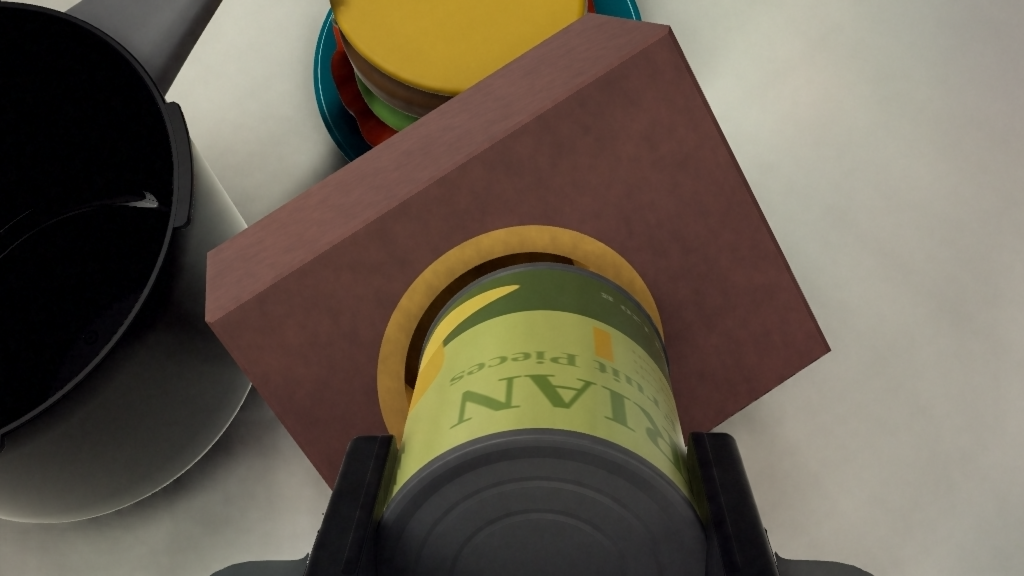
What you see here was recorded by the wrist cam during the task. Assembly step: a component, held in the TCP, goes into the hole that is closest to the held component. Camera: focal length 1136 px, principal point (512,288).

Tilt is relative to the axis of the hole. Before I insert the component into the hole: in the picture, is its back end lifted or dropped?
Dropped
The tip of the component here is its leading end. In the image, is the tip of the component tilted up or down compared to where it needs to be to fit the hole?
up
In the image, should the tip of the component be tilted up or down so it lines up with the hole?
down
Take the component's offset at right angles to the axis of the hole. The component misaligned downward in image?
No
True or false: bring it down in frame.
True
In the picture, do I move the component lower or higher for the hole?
Move it lower in the picture.
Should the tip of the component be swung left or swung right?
It should be swung left.
